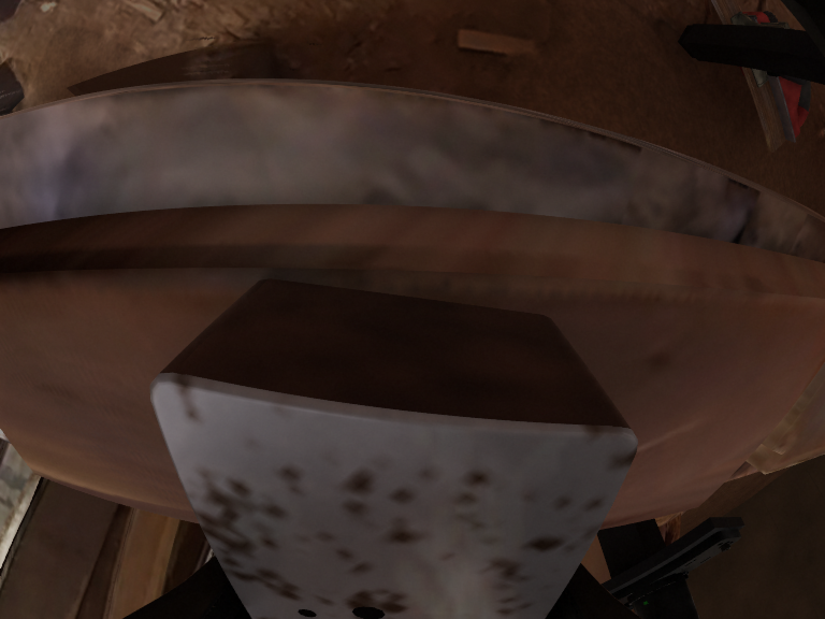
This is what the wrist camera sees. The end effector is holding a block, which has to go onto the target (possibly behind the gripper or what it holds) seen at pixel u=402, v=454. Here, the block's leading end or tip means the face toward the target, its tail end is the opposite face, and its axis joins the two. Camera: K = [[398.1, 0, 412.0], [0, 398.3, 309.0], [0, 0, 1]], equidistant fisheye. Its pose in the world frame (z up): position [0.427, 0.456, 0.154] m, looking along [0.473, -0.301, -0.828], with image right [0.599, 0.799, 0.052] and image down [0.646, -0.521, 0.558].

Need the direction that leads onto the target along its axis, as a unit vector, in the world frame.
[0.00, 0.00, -1.00]

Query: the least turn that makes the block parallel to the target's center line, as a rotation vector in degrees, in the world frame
[5, 12, 0]

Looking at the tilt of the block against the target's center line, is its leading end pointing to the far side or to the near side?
far side

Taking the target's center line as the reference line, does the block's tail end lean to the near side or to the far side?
near side

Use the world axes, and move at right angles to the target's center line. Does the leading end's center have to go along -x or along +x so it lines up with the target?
-x

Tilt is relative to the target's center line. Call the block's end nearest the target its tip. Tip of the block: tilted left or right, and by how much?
Right by 3°

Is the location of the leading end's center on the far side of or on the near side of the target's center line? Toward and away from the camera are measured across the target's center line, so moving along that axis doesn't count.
far side

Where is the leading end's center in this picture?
(399, 517)

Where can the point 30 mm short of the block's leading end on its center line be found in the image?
(395, 616)

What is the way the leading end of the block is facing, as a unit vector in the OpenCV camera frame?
[0.01, -0.37, 0.93]

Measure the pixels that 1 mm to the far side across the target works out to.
2.0

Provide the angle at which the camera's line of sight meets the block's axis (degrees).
52°

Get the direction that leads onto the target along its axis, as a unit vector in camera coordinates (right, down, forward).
[-0.05, -0.56, 0.83]

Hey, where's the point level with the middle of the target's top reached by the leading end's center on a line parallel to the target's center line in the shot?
(397, 465)
